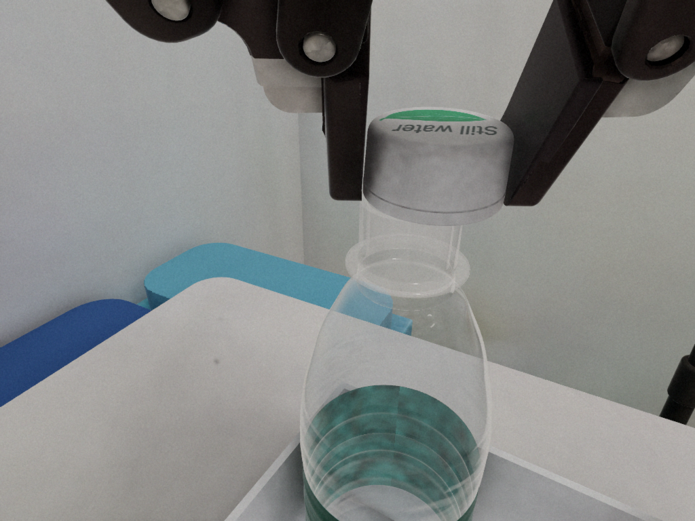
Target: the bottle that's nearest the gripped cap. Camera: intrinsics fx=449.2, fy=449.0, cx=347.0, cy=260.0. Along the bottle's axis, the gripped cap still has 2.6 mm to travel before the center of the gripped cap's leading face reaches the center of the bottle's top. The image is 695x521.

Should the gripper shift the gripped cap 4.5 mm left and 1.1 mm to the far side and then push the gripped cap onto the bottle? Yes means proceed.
No. Swing the gripped cap's top 3.9° to the far side, pivoting on its lower end. Then make that move, and guide it straight on.
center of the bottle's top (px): (412, 200)
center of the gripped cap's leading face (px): (431, 193)
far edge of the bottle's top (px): (414, 182)
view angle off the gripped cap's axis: 65.8°
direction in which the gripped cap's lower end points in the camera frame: [-0.01, 0.84, 0.55]
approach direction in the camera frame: [-0.01, 0.87, 0.49]
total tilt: 3.9°
